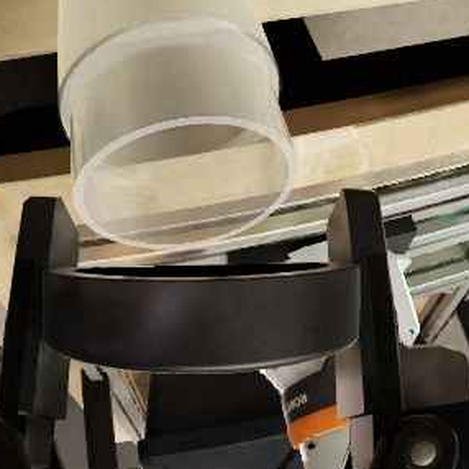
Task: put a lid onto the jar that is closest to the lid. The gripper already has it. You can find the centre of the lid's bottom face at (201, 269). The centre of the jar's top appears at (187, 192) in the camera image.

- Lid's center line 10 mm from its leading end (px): (201, 329)
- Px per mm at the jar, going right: 5.6
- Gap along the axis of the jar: 16.1 mm
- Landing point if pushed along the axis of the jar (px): (186, 190)
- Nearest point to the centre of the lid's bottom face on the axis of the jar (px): (202, 271)
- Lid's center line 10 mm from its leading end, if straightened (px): (211, 325)
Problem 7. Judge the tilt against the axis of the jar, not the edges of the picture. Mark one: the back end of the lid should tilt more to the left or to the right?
right
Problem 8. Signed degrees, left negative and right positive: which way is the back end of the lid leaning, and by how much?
-10°
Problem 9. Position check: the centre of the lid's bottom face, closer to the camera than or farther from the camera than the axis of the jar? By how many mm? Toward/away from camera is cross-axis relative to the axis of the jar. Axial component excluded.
0.5 mm closer
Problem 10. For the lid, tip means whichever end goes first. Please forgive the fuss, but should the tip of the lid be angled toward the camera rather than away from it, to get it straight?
No
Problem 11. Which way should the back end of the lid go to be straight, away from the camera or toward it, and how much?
Toward the camera, 29 degrees.
